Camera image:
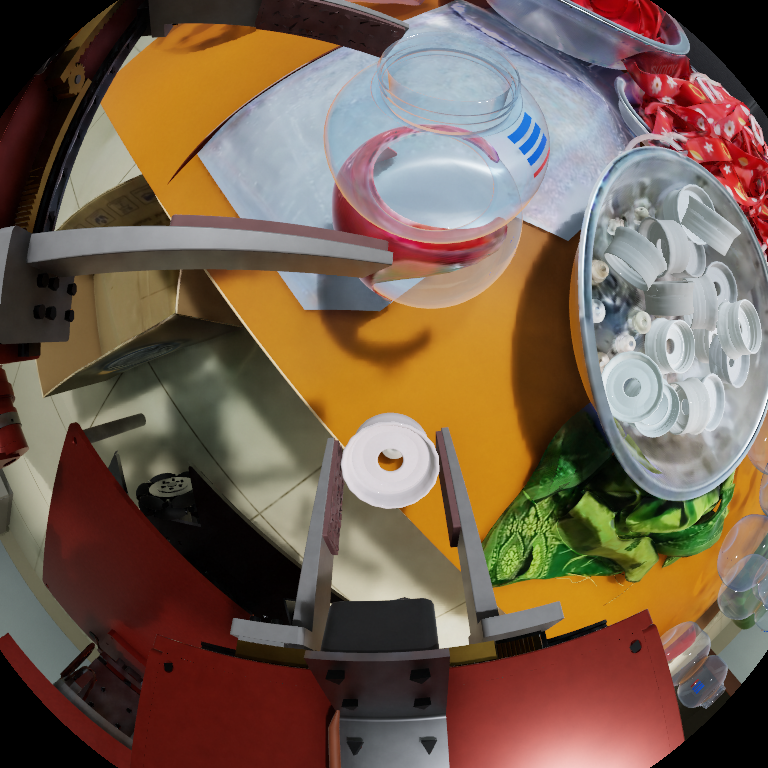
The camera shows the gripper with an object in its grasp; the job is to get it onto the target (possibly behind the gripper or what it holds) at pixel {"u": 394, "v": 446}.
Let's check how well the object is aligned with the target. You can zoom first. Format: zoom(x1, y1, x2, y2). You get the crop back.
zoom(350, 390, 460, 500)
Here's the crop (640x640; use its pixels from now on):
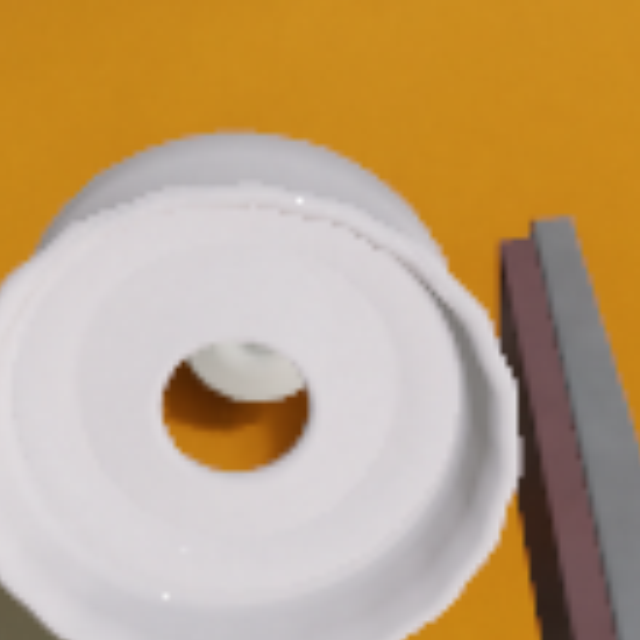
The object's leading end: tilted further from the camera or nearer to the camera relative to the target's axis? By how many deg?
nearer, 6°
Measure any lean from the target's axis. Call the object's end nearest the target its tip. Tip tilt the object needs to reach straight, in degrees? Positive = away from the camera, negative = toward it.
+6°
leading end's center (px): (236, 343)
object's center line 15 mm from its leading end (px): (234, 413)
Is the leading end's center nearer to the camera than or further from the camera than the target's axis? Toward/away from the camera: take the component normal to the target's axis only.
nearer
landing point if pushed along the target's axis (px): (244, 266)
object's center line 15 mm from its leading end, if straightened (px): (231, 397)
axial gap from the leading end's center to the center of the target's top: 26.7 mm
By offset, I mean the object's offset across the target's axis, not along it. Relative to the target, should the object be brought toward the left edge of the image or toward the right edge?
It should be brought toward the right edge.
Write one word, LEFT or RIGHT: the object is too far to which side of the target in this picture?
LEFT
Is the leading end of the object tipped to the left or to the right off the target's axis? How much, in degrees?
left, 2°
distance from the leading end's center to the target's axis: 7.3 mm
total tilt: 6°
